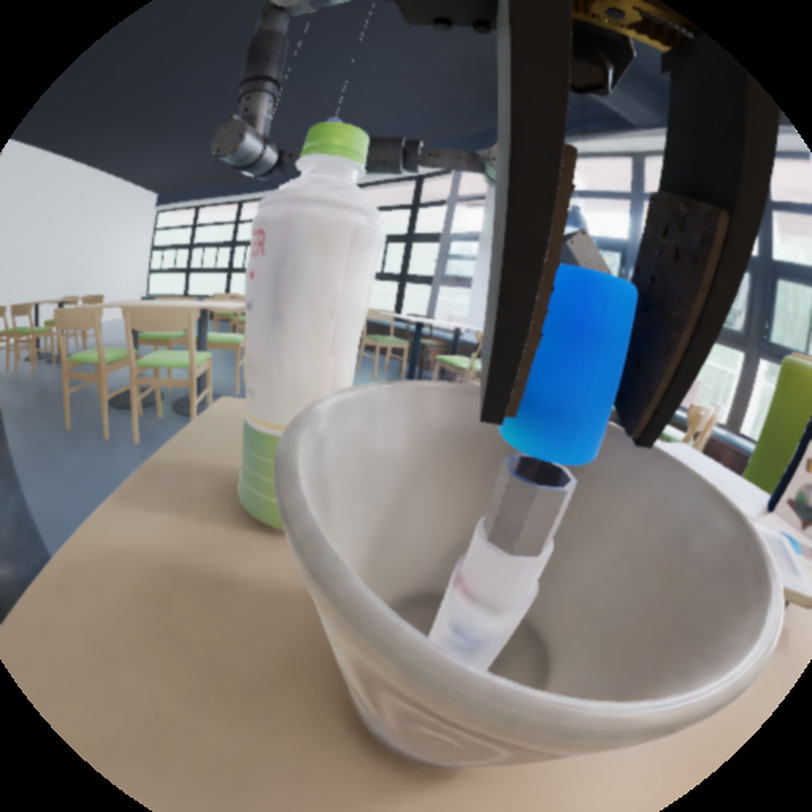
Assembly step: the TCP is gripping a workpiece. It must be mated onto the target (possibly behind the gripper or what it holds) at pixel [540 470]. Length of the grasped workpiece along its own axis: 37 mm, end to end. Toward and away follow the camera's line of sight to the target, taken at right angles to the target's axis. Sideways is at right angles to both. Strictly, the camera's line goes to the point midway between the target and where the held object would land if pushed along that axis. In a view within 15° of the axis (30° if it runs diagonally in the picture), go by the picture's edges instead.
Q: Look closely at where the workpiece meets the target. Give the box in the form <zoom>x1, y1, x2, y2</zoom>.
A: <zoom>380, 220, 700, 540</zoom>
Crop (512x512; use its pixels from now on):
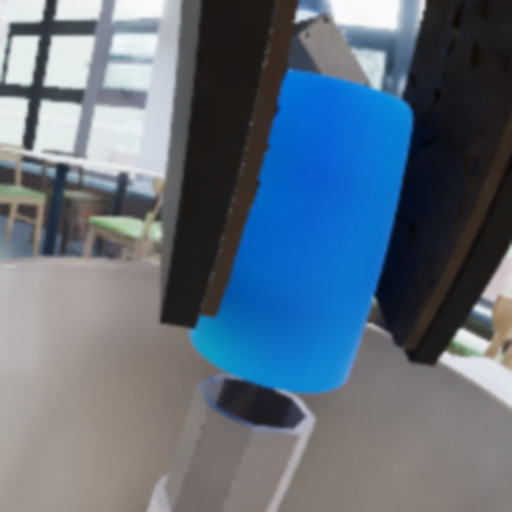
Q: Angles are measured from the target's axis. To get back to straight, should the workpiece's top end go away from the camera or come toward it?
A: Away
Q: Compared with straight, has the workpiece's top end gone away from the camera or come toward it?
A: Toward
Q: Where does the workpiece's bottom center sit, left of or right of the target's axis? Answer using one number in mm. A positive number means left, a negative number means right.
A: 1
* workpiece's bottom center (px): (269, 351)
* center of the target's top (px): (256, 401)
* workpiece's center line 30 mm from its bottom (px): (317, 140)
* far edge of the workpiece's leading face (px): (277, 326)
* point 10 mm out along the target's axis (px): (277, 339)
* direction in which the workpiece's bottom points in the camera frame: [-0.11, 0.93, 0.35]
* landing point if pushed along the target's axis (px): (253, 400)
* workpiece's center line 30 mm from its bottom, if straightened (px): (321, 142)
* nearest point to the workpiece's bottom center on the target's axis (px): (272, 352)
